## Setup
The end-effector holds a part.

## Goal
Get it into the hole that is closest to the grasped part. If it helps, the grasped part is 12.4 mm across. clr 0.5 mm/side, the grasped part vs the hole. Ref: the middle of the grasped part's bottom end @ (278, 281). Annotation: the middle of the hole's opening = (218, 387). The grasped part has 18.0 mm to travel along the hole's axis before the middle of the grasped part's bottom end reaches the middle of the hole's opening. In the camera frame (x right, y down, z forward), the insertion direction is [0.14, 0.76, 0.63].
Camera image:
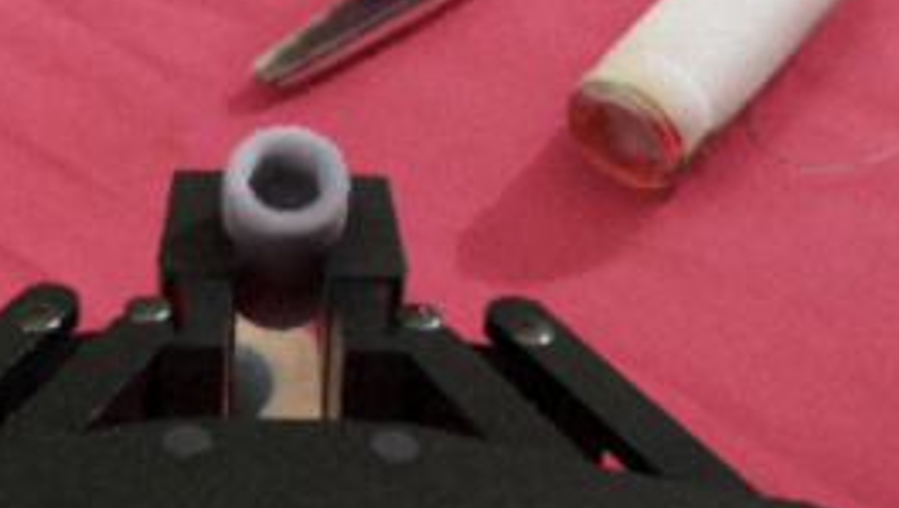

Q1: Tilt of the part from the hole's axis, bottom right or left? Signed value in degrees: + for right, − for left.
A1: -5

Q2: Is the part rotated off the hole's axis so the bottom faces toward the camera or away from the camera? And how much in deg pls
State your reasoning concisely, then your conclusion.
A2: If it were straight, the part would be seen about 43° from end-on
It's seen about 24° from end-on
Its top leans 43 - 24 = 19° toward the camera, so its bottom points away from the camera
Answer: away, 19 degrees

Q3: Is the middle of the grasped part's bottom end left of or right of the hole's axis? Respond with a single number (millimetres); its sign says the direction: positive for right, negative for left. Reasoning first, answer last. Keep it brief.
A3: Bottom at (278, 281), hole at (218, 387)
Gap along the axis ≈ 18.0 mm
Pushed straight in, it lands at (297, 383)
Its miss has a component of 78.6 px right
Scale that way ≈ 8.4 px/mm
Offset = 78.6 / 8.4 = 9.4 mm
Answer: 9.4

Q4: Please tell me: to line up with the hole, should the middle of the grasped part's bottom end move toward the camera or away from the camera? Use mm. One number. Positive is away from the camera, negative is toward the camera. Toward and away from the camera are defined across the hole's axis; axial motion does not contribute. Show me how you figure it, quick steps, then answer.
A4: Bottom at (278, 281), hole at (218, 387)
Gap along the axis ≈ 18.0 mm
Pushed straight in, it lands at (297, 383)
Its miss has a component of 13.7 px toward the camera
Scale that way ≈ 6.64 px/mm
Offset = 13.7 / 6.64 = 2.1 mm
Answer: 2.1

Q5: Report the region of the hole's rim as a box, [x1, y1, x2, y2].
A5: [163, 343, 272, 433]

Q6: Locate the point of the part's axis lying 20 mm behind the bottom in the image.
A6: (284, 200)

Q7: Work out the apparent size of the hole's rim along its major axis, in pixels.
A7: 111 px

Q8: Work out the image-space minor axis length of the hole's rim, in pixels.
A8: 88 px

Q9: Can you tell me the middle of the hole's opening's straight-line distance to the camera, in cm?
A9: 18.5 cm

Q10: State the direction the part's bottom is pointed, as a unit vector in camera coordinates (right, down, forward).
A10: [-0.02, 0.53, 0.85]

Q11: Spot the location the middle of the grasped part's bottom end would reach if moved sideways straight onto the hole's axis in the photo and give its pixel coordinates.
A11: (193, 285)
